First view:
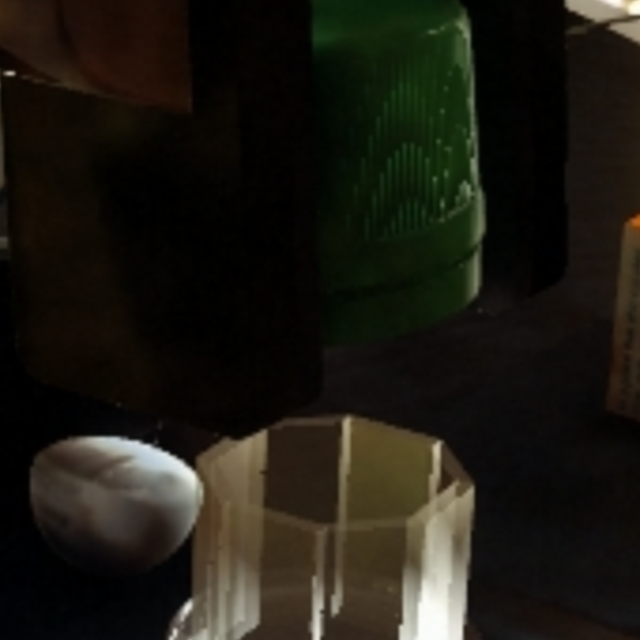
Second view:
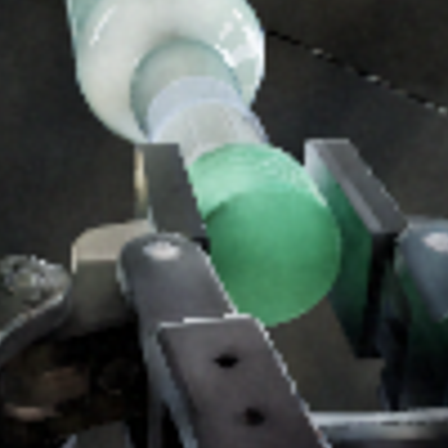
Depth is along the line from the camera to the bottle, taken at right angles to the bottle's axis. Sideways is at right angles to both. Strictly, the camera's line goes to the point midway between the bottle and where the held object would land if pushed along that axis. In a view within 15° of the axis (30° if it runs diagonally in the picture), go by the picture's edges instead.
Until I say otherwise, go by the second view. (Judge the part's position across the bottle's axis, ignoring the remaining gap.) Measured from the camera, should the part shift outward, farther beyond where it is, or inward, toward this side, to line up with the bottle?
Outward
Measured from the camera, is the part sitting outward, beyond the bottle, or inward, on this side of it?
Inward
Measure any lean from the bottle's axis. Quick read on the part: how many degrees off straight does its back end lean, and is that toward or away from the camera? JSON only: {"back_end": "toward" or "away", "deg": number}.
{"back_end": "toward", "deg": 7}
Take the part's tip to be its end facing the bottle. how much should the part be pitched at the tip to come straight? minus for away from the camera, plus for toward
+7°
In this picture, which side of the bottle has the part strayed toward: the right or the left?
It has strayed toward the right.
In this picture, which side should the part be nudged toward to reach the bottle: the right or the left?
It should be nudged toward the left.
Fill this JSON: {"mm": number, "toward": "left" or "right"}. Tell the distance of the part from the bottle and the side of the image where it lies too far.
{"mm": 1.8, "toward": "right"}
